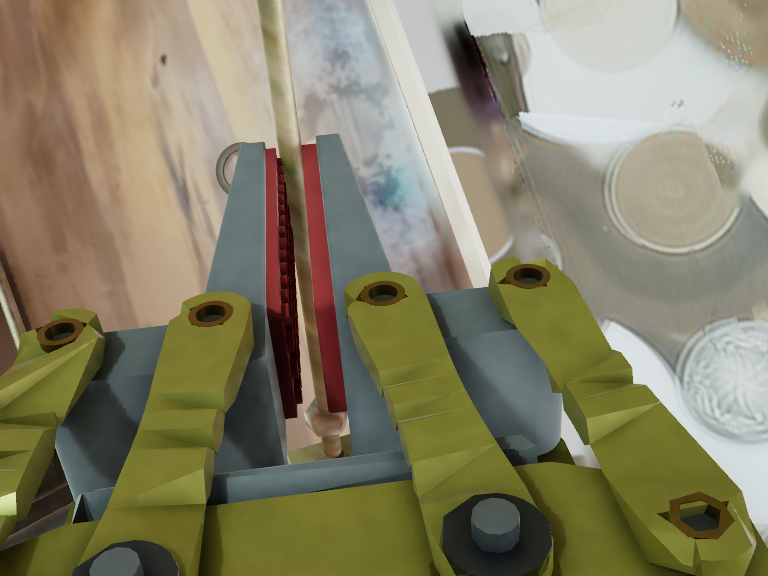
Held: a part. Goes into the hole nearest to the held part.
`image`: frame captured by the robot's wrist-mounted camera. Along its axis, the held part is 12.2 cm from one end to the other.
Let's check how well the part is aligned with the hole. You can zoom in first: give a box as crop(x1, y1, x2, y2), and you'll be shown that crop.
crop(210, 280, 440, 510)
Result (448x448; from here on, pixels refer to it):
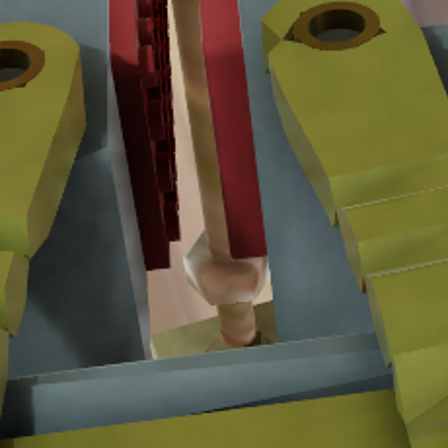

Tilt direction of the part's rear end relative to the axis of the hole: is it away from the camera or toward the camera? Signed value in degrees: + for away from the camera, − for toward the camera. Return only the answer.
-6

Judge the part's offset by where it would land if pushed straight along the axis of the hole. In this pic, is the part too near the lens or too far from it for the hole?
Too far

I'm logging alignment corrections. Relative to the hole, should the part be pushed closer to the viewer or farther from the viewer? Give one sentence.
It should be pushed closer to the viewer.
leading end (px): (238, 334)
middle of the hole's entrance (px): (239, 360)
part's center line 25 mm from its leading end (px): (218, 188)
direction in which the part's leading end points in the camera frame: [0.06, 0.80, 0.60]
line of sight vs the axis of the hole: 49 deg
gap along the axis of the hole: 1.4 mm
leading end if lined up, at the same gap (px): (238, 352)
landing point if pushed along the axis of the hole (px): (240, 342)
